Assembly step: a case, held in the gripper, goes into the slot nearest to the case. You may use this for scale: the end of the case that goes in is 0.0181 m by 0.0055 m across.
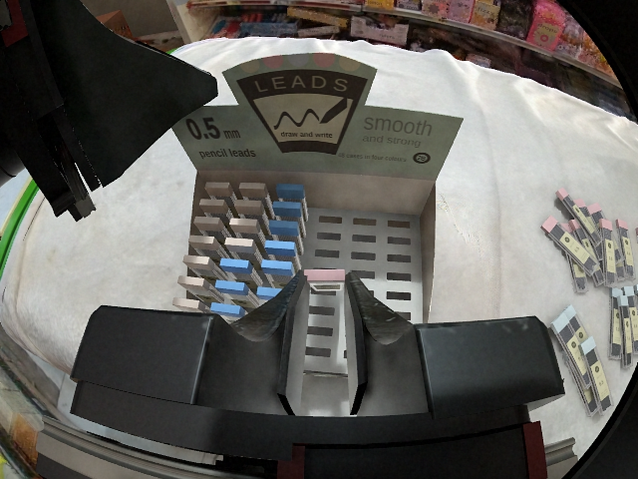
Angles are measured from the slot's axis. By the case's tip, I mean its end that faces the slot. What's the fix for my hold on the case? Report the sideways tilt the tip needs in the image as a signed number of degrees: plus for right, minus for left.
-2°
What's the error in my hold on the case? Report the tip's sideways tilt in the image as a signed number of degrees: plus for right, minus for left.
2°
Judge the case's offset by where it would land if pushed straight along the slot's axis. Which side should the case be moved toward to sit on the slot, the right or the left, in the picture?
left
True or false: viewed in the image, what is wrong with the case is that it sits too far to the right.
True
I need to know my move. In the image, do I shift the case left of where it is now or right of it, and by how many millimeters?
Left of it, 4.1 mm
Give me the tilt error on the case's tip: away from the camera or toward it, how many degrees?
Away from the camera, 13°
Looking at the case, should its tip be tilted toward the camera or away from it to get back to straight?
toward
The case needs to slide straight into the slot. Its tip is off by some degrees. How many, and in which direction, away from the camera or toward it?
13 degrees, away from the camera.
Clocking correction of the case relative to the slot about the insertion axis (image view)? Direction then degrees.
CW 5 deg
